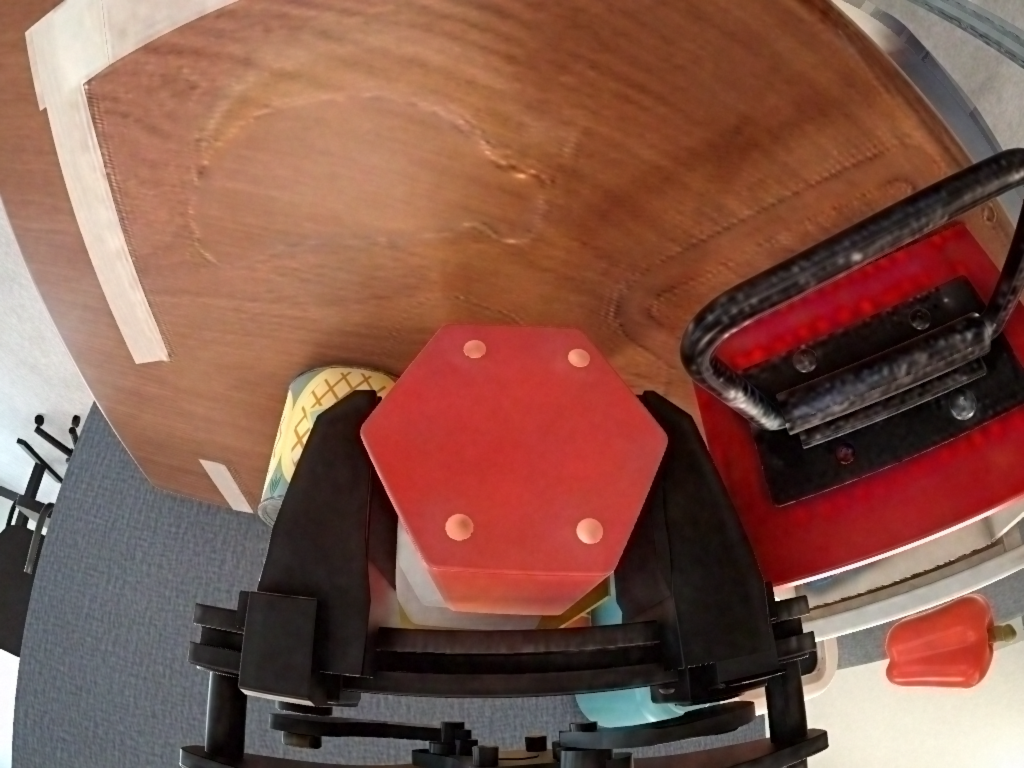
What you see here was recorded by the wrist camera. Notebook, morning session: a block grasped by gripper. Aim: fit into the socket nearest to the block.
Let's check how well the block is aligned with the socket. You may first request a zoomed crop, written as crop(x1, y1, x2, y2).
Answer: crop(300, 300, 710, 710)
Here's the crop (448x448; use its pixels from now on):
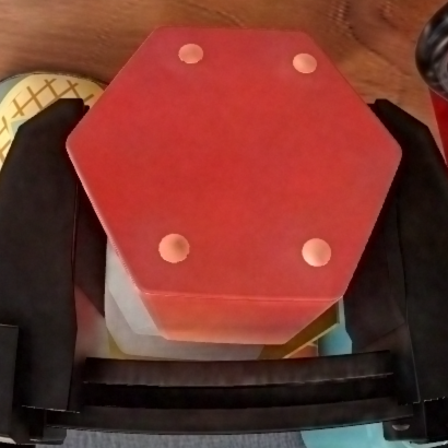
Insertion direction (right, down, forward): [0.11, 0.35, 0.93]
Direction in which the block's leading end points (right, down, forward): [-0.06, 0.56, 0.83]
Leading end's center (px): (223, 245)
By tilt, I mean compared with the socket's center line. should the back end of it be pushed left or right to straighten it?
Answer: left
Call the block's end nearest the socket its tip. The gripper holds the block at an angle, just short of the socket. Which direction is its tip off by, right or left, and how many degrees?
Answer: Left, 9.5 degrees
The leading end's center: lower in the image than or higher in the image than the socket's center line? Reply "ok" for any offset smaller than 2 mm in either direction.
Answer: ok
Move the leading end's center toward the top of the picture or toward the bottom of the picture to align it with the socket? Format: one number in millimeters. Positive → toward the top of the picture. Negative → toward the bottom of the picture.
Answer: 0.4
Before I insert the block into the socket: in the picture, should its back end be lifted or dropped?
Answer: Dropped
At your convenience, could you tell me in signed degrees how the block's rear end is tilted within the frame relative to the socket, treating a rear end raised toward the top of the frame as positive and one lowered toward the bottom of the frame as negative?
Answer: +13.0°
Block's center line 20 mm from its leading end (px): (229, 207)
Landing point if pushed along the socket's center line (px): (229, 248)
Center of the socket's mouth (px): (184, 246)
